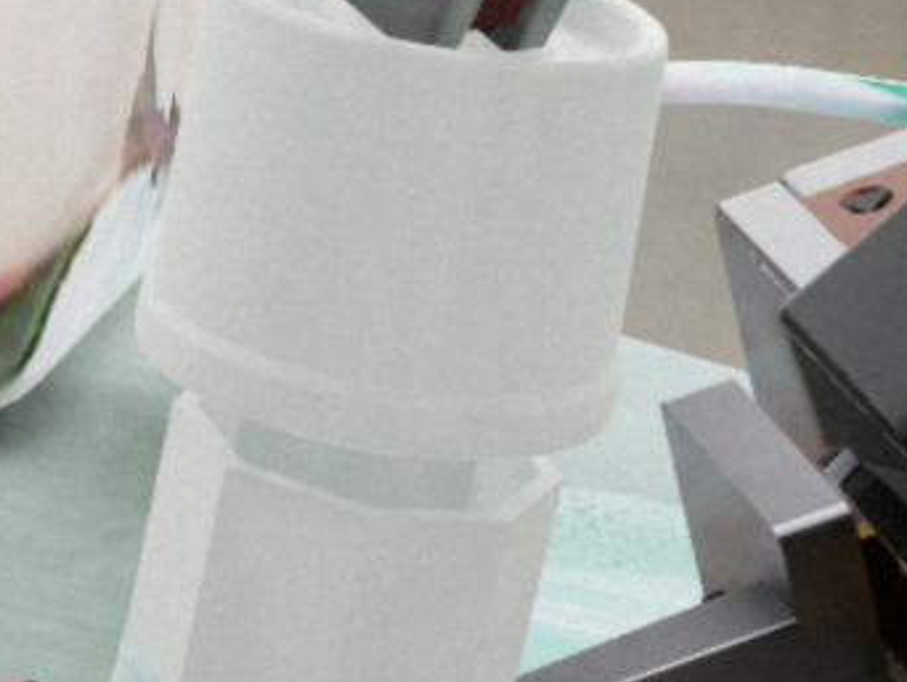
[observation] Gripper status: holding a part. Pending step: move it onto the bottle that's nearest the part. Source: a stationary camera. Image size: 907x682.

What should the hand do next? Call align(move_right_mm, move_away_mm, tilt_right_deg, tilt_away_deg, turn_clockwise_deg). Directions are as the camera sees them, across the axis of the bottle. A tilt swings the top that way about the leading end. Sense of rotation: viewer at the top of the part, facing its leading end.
align(0.6, 3.9, 2, -3, 0)

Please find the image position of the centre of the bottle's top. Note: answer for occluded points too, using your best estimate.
(368, 437)

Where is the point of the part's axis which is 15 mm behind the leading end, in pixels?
(410, 161)

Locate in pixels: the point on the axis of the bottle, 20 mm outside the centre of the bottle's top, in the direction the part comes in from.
(432, 153)

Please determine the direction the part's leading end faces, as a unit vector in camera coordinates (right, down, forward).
[-0.15, 0.96, 0.25]

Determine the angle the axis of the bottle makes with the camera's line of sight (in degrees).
68

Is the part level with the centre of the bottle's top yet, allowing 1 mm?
No

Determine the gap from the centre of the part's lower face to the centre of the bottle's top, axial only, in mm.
5.3

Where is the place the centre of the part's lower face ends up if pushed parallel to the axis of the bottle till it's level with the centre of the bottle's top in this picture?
(354, 457)

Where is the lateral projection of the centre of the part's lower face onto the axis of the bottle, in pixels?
(384, 364)

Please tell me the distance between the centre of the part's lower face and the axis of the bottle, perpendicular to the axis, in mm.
3.9
